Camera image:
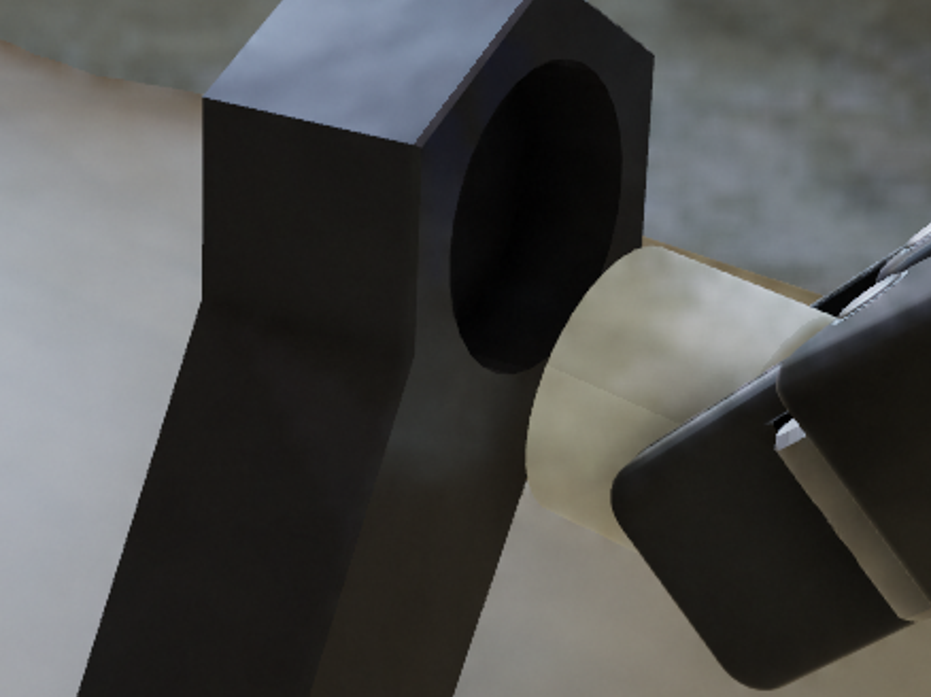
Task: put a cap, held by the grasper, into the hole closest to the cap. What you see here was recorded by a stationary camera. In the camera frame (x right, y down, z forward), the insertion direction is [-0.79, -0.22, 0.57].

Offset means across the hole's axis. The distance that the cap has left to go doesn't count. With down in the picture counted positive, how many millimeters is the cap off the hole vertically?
13 mm
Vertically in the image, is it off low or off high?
Low
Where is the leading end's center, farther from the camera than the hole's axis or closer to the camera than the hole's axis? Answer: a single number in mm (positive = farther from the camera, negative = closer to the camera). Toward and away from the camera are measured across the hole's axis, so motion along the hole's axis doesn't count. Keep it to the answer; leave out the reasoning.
2
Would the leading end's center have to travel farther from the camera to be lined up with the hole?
No
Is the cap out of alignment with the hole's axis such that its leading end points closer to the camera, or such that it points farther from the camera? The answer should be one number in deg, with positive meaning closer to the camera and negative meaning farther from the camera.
2
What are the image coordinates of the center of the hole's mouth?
(539, 218)
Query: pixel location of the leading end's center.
(607, 380)
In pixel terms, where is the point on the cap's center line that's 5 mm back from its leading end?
(654, 400)
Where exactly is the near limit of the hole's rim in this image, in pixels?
(459, 193)
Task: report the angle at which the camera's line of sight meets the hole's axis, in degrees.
61
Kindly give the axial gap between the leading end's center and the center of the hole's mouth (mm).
10
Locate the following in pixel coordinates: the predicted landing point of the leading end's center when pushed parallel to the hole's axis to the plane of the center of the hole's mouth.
(515, 354)
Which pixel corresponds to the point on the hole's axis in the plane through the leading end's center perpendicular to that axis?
(633, 240)
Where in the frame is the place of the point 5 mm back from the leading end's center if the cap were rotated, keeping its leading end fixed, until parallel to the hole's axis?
(656, 393)
